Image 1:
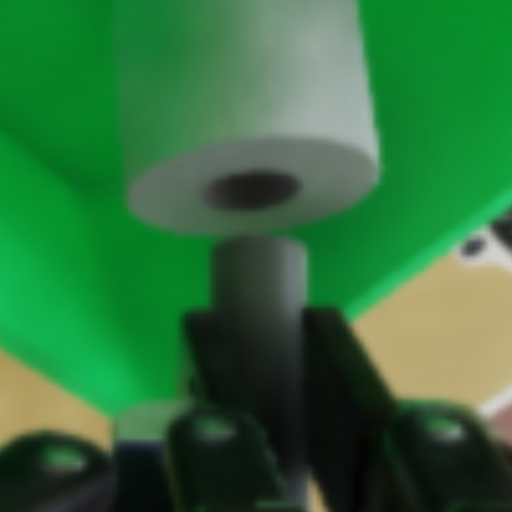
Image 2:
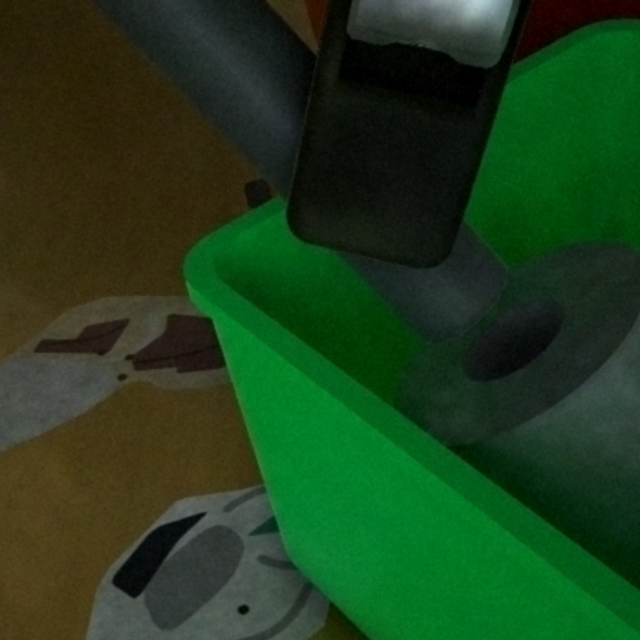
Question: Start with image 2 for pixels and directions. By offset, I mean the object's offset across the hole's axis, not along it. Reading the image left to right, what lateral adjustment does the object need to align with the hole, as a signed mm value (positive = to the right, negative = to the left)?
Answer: +2.2 mm
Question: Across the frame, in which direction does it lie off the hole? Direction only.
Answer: left
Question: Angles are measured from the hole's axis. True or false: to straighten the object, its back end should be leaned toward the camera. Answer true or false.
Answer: true
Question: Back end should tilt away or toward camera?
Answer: toward
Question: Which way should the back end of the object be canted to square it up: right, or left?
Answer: It should be canted right.
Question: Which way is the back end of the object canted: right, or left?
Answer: It's canted left.
